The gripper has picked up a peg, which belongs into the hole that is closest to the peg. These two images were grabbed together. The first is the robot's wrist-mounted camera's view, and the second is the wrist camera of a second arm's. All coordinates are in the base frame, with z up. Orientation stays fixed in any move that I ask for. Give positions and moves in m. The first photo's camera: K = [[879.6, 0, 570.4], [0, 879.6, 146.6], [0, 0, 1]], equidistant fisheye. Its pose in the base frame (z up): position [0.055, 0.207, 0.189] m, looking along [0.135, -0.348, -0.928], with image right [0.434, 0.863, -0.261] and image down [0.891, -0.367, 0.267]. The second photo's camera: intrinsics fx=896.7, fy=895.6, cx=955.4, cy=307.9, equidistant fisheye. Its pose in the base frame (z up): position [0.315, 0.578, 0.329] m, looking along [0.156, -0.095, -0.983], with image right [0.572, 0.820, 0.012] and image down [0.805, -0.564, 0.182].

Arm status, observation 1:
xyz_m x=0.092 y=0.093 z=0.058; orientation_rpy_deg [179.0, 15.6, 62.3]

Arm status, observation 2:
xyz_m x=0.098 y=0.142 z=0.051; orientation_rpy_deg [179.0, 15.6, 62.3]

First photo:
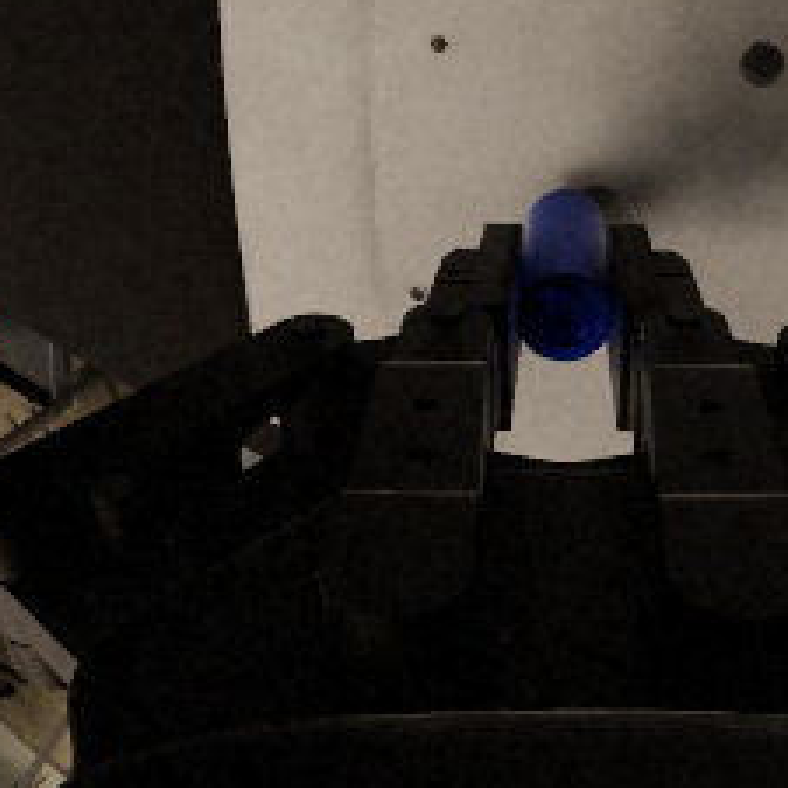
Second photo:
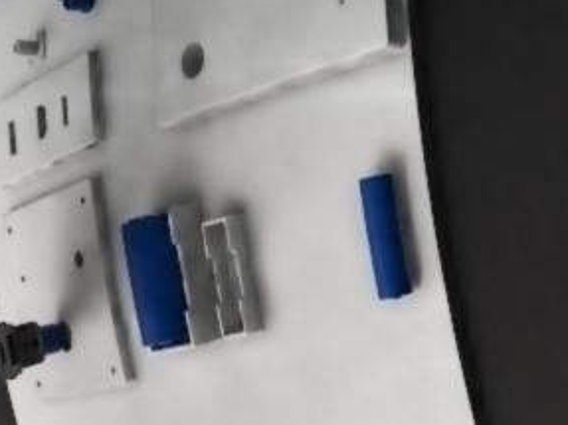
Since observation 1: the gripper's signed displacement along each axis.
x=0.006 y=0.049 z=-0.007

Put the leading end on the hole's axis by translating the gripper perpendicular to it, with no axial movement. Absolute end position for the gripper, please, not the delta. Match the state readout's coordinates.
x=0.102 y=0.148 z=0.051
